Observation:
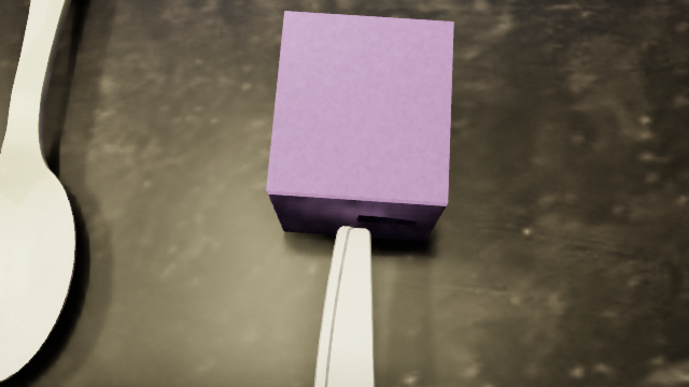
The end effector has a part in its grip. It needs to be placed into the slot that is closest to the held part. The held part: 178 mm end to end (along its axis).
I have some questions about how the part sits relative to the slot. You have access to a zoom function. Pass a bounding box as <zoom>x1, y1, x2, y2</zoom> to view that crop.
<zoom>220, 147, 460, 387</zoom>
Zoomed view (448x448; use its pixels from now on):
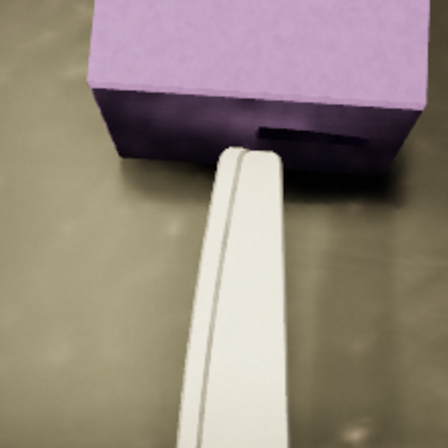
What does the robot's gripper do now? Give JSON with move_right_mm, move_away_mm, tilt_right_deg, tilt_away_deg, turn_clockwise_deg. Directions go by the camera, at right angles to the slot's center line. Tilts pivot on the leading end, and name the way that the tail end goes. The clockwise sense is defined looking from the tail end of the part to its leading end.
{"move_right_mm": 6.9, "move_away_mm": 1.7, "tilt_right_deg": 0, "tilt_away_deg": 1, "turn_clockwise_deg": 0}
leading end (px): (251, 151)
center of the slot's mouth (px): (312, 136)
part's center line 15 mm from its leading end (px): (241, 283)
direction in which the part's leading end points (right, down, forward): [0.07, -0.96, 0.26]
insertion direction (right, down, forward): [0.07, -0.96, 0.25]
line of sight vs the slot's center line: 77°
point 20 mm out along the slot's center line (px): (302, 311)
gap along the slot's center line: 2.6 mm
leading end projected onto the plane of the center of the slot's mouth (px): (252, 129)
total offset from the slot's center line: 7.1 mm
